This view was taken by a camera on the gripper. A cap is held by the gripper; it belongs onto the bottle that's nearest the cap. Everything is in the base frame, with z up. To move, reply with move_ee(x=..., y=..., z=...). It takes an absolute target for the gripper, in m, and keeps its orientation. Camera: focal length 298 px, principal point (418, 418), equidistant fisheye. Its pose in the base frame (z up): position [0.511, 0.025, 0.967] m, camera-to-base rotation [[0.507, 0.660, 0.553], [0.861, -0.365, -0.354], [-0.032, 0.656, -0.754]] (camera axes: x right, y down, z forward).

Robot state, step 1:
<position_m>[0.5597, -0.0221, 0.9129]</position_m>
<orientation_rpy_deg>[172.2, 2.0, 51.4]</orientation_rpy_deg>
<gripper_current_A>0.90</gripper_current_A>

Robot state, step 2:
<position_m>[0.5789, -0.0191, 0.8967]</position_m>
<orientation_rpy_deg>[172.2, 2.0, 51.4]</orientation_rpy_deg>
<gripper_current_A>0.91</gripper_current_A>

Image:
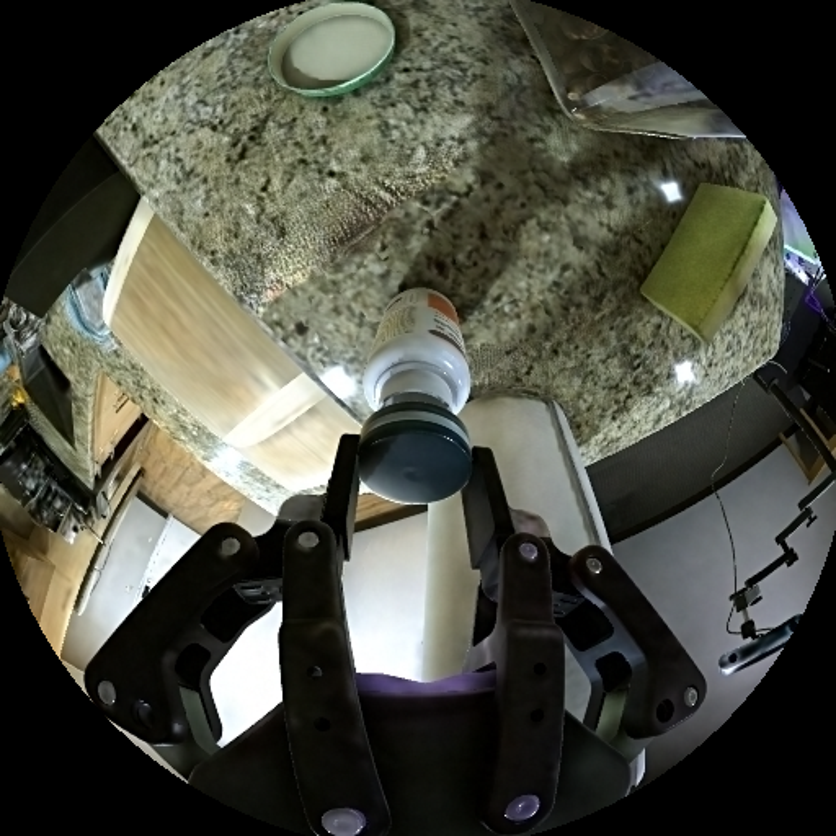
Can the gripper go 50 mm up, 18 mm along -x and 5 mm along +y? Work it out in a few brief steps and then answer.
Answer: Now at [0.5789, -0.0191, 0.8967]
Move by [-0.0180, 0.0050, 0.0500]
x: 0.5789 - 0.0180 = 0.5609
y: -0.0191 + 0.0050 = -0.0141
z: 0.8967 + 0.0500 = 0.9467
=> move_ee(x=0.5609, y=-0.0141, z=0.9467)
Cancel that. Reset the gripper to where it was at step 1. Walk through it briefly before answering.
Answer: Now at [0.5789, -0.0191, 0.8967]
Move by [-0.0192, -0.0030, 0.0162]
x: 0.5789 - 0.0192 = 0.5597
y: -0.0191 - 0.0030 = -0.0221
z: 0.8967 + 0.0162 = 0.9129
=> move_ee(x=0.5597, y=-0.0221, z=0.9129)
